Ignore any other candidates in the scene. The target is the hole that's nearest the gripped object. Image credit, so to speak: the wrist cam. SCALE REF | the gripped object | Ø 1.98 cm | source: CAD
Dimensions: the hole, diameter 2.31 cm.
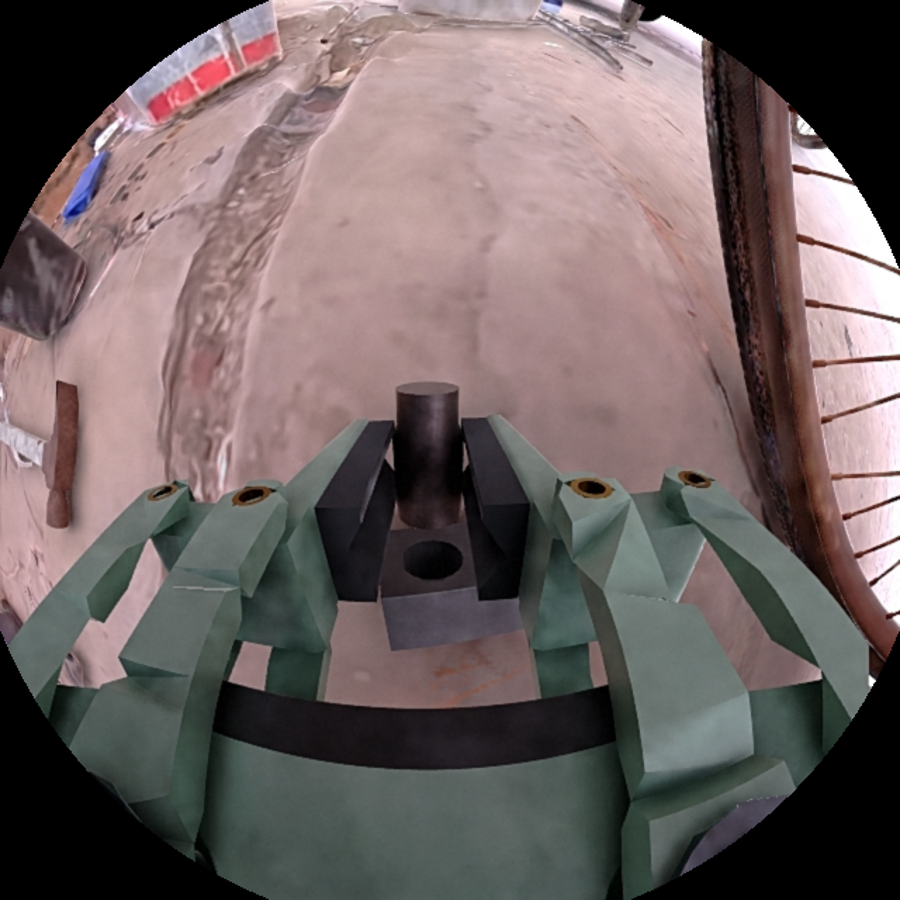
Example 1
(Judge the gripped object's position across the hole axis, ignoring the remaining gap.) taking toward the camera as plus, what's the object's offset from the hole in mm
+10 mm

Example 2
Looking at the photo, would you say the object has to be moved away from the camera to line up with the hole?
Yes

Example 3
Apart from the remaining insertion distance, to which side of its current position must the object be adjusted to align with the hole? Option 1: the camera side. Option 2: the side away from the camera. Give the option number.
2
